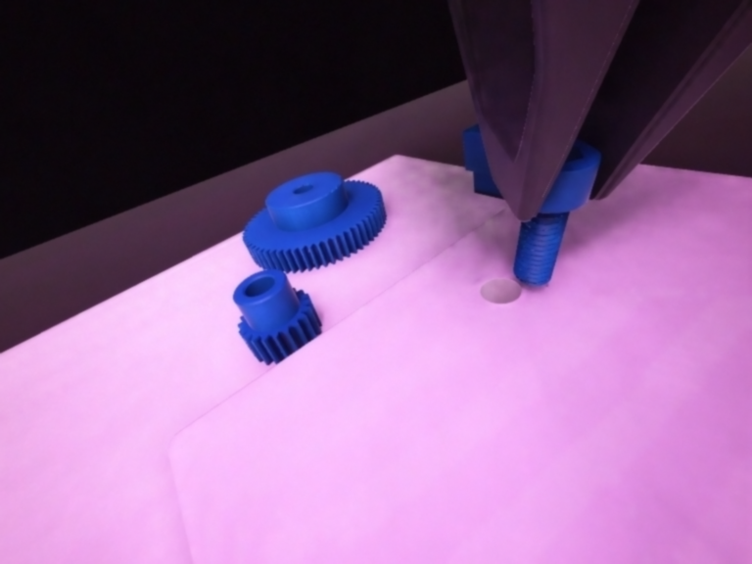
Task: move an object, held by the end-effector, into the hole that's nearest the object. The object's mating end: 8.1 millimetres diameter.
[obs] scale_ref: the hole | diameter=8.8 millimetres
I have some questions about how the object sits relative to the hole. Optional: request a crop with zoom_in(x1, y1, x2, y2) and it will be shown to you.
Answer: zoom_in(420, 150, 620, 350)
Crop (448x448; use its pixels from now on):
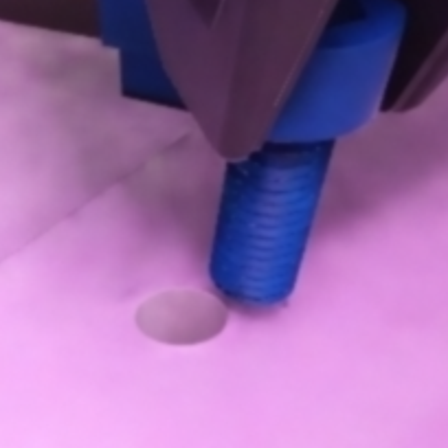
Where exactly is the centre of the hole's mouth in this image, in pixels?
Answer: (180, 314)
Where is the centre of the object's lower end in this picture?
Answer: (250, 276)
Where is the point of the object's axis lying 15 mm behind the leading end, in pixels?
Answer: (278, 153)
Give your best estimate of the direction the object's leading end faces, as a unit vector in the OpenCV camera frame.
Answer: [0.15, 0.70, 0.70]
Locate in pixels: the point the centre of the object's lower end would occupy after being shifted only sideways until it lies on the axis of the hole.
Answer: (179, 289)
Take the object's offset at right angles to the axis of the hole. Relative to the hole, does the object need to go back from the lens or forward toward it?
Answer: Forward toward the lens, 2.2 mm.
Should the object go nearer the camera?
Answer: Yes
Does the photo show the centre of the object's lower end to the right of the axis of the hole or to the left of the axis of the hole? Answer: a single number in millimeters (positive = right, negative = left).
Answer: 6.6
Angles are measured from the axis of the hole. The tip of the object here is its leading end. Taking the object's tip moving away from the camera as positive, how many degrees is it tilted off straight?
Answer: 5°
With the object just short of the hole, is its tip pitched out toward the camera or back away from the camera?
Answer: Back away from the camera
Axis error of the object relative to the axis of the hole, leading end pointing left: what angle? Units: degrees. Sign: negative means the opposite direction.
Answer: 6
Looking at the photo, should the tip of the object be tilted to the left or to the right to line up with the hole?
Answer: To the right.
